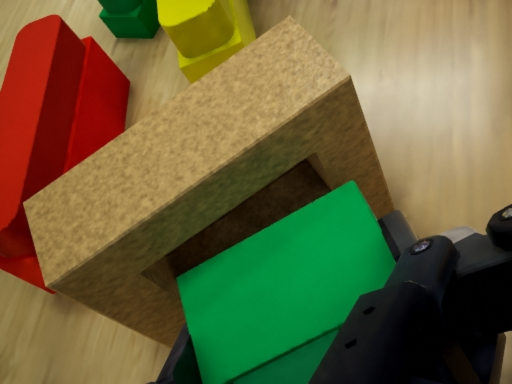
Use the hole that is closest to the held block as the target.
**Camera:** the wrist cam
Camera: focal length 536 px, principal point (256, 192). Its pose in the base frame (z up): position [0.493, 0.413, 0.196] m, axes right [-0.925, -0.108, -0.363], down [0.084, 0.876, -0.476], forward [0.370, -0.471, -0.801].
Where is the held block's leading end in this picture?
(281, 250)

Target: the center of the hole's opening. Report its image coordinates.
(247, 235)

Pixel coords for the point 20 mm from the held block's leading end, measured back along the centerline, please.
(302, 303)

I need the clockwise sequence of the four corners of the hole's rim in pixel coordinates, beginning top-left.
(139, 273), (315, 151), (340, 202), (188, 306)

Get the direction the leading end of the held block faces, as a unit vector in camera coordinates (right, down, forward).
[-0.29, -0.73, 0.62]

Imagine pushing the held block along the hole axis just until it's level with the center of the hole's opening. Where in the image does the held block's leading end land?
(269, 231)

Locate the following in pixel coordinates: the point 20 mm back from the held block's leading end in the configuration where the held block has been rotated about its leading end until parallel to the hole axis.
(312, 298)

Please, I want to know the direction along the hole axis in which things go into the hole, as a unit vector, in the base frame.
[0.57, -0.82, 0.00]

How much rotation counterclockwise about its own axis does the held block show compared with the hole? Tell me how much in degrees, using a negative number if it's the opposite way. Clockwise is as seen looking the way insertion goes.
+4

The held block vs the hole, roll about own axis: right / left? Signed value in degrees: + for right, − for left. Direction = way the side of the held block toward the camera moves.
-4

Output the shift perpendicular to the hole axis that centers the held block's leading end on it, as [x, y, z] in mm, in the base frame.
[5.3, 3.7, 5.8]

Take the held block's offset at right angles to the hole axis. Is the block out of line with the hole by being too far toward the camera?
No

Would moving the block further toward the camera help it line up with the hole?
Yes

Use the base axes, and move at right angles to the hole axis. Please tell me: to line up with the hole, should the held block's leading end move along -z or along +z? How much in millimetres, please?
5.8 mm +z

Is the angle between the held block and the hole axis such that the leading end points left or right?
Right

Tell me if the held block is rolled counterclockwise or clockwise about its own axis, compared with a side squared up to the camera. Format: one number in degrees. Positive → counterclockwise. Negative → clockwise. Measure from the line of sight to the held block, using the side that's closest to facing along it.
+13
